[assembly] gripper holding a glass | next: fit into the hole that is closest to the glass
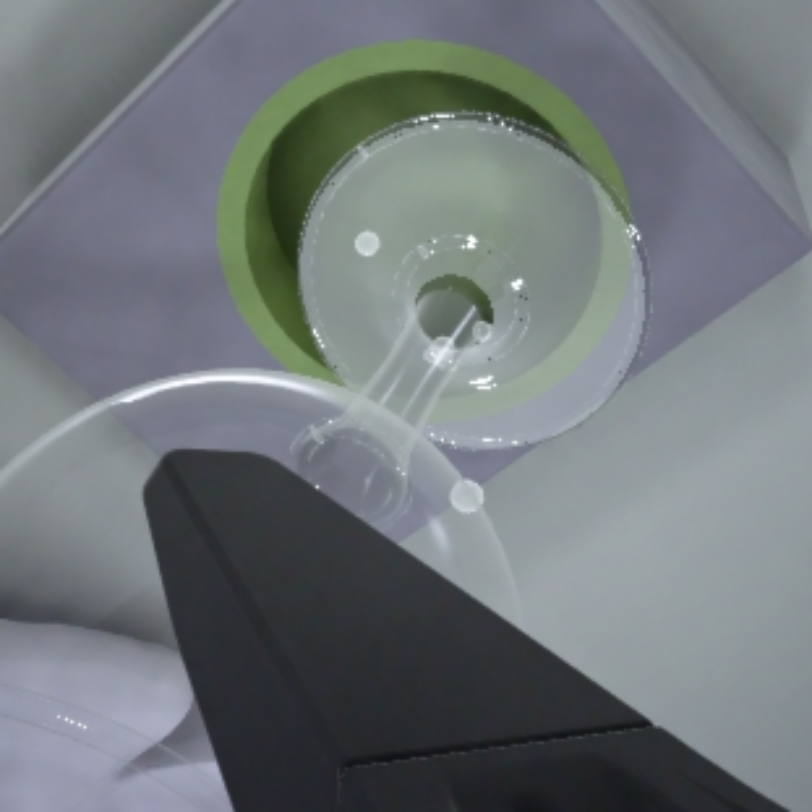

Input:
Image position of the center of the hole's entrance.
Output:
[420, 243]

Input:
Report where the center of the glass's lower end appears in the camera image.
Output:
[469, 286]

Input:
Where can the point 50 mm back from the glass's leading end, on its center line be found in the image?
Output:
[382, 426]

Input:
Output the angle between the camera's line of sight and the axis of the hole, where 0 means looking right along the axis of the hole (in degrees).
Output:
25°

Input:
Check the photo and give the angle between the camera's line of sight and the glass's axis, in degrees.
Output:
24°

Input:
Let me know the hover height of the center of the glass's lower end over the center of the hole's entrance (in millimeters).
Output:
5.6 mm

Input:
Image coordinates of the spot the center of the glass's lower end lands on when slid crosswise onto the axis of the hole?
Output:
[416, 258]

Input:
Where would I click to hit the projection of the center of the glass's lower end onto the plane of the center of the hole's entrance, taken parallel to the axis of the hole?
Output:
[472, 270]

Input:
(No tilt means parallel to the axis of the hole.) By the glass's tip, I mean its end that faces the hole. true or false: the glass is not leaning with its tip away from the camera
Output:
false

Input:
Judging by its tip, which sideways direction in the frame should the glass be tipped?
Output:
Left

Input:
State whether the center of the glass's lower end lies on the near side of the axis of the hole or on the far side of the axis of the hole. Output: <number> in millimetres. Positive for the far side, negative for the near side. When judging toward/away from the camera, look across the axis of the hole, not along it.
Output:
2.8

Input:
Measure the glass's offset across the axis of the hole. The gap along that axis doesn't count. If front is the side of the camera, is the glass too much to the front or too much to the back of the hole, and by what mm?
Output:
Too much to the back, 2.8 mm.

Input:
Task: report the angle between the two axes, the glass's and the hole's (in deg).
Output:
10°
